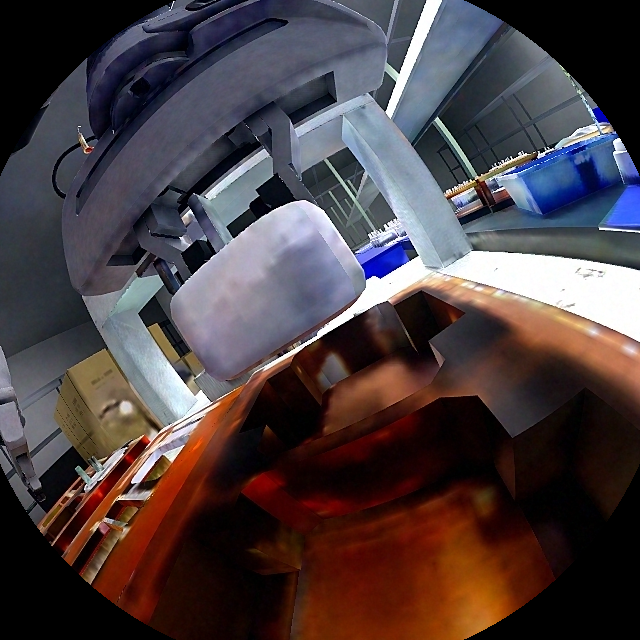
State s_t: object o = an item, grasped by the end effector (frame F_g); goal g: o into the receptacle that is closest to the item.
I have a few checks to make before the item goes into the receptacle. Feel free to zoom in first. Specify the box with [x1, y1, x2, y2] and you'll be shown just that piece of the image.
[190, 190, 580, 580]
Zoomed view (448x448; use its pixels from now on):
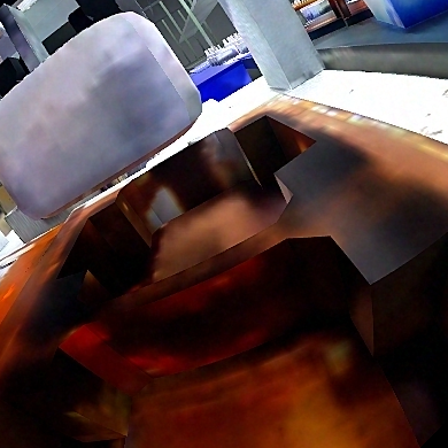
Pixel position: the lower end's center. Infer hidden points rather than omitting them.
x=132, y=150
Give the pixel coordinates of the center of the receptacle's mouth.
x=172, y=192
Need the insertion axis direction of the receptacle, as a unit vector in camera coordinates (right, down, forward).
[0.54, 0.82, 0.19]
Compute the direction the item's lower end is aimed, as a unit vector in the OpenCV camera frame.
[0.55, 0.83, 0.12]
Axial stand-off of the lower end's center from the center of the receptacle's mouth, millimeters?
19.9 mm
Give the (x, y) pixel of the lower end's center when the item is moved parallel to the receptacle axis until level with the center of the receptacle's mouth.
x=163, y=196
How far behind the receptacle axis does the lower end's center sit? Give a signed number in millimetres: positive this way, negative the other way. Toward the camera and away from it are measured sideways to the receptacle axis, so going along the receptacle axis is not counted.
+2.3
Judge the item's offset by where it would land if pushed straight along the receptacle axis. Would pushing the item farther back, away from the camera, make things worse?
Yes
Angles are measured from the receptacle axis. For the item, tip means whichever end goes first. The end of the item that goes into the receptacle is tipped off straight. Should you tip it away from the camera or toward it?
away
